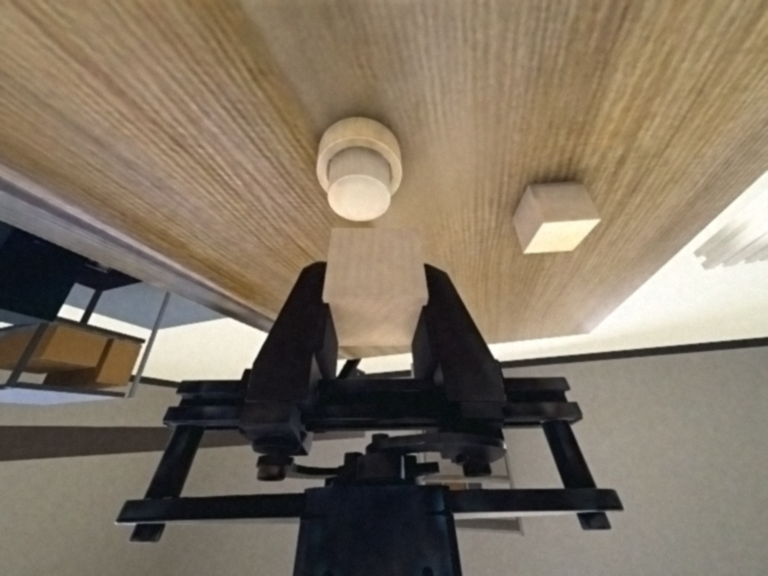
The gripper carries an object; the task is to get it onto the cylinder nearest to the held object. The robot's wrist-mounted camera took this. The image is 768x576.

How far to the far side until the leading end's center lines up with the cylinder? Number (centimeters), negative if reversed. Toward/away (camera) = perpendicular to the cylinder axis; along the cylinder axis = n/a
0.9

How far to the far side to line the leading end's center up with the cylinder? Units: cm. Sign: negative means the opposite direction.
0.9

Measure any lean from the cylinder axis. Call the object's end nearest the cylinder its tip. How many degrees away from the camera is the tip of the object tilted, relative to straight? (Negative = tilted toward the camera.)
10.4°

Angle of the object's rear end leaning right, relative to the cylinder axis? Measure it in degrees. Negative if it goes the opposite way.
-0.9

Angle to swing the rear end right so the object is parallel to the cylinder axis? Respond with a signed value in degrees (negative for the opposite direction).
0.9
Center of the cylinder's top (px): (359,200)
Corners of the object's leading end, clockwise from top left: (331,227), (418,227), (410,282), (340,282)
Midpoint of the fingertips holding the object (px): (375,283)
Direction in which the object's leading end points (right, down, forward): [-0.02, -0.79, 0.61]
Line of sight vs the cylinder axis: 45.1°
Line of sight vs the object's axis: 45.8°
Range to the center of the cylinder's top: 13.7 cm
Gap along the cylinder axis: 3.8 cm
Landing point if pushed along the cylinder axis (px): (374,187)
